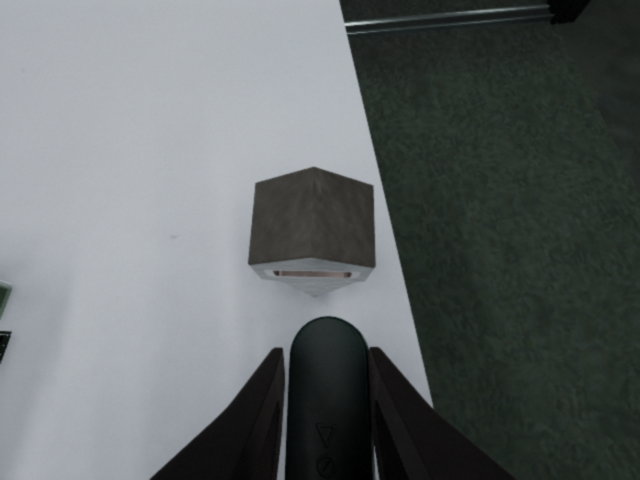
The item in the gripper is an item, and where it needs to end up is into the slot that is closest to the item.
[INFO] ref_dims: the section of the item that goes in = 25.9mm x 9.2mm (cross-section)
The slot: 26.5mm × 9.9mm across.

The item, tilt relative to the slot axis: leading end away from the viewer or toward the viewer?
away

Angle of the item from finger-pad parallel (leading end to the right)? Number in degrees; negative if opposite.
1.1

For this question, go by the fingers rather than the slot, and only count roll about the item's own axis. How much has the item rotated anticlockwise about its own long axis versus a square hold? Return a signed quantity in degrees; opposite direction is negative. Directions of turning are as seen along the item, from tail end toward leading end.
14.8

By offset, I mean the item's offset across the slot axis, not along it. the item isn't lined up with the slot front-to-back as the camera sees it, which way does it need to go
forward, toward the camera

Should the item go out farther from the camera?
No

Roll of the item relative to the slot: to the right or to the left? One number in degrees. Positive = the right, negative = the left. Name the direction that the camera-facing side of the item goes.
-15.2

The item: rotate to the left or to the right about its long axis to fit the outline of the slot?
right

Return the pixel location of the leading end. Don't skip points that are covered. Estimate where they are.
[329, 317]

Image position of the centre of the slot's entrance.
[312, 274]

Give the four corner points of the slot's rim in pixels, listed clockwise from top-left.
[271, 270], [352, 272], [350, 277], [275, 276]

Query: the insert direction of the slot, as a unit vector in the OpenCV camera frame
[0.02, -0.95, 0.30]

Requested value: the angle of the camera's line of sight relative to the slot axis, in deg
78.3 deg

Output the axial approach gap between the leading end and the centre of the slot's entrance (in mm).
14 mm

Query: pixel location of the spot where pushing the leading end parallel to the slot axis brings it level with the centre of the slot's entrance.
[330, 277]
